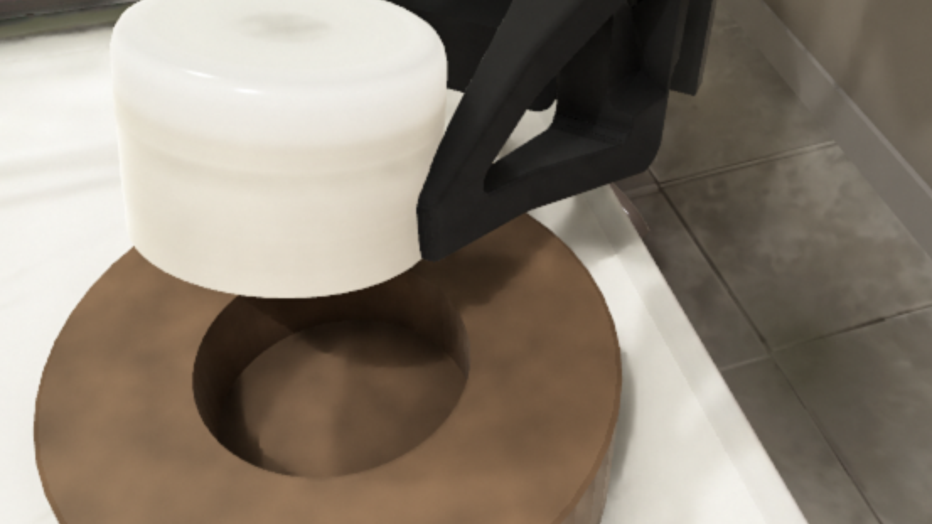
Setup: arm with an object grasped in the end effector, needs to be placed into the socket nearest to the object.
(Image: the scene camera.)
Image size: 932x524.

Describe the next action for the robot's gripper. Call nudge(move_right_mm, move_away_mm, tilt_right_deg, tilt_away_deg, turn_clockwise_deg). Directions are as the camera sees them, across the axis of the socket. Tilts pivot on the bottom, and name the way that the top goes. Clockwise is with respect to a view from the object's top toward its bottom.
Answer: nudge(2.3, -7.0, -11, -14, 0)

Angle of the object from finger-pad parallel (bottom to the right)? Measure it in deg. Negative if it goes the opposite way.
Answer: 0

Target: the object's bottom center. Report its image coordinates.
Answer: x=286, y=216

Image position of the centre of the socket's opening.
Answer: x=332, y=358

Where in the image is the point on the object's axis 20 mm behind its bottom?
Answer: x=285, y=110

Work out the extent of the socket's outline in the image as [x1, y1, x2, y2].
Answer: [193, 258, 470, 477]

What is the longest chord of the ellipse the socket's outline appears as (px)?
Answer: 280

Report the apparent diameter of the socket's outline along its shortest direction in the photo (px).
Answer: 215

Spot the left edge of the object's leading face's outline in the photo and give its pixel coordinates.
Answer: x=125, y=221

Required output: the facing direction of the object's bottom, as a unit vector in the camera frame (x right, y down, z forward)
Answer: [-0.12, 0.82, 0.56]

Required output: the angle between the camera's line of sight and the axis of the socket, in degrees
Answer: 39

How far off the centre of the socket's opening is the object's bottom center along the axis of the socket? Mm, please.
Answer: 33 mm

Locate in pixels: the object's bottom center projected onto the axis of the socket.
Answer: x=305, y=240

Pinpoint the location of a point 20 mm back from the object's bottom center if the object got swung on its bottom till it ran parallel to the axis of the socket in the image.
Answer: x=264, y=127

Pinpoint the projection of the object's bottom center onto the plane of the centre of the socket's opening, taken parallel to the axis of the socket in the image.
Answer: x=315, y=335

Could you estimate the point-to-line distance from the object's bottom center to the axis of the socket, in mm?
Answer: 7
